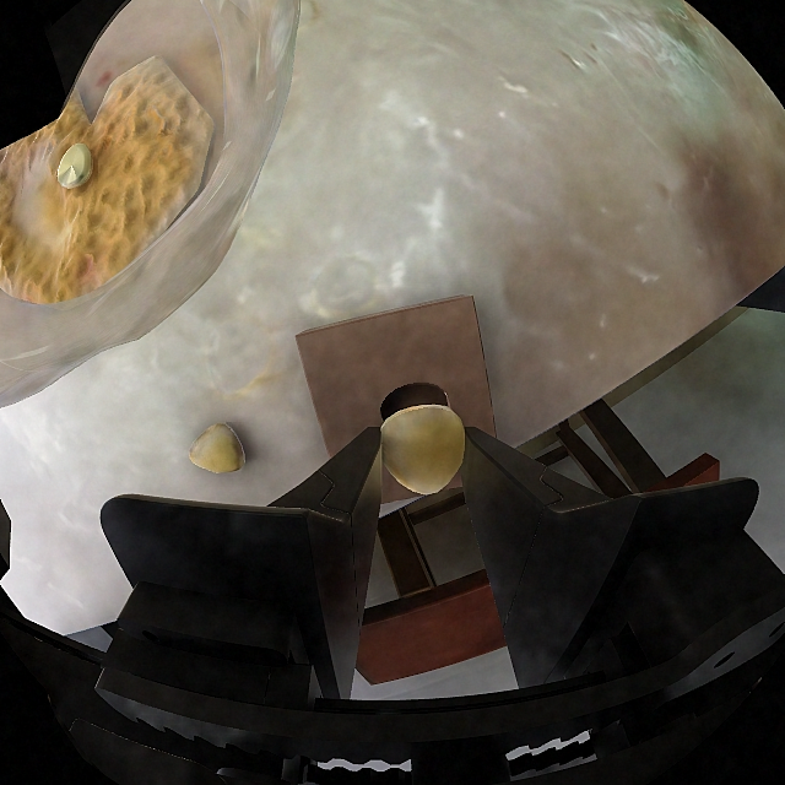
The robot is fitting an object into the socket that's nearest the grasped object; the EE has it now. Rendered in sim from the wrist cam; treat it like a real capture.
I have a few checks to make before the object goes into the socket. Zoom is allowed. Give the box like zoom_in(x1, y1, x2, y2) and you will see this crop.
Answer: zoom_in(330, 320, 530, 520)
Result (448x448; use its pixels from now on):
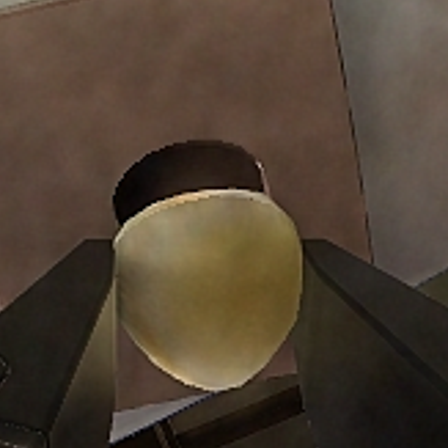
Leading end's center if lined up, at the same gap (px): [218, 299]
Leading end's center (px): [209, 269]
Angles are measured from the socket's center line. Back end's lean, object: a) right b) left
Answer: b
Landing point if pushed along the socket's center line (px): [190, 201]
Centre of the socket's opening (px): [197, 226]
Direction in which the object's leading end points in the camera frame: [-0.03, -0.44, 0.90]
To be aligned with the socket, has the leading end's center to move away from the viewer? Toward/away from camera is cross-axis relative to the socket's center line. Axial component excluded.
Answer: Yes
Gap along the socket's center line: 30.9 mm
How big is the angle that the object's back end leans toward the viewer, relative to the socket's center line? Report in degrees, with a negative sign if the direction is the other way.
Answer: -11
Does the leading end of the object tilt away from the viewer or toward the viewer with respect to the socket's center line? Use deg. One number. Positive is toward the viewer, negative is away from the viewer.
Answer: 11
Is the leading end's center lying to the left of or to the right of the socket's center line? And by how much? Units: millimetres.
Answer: 0.0 mm
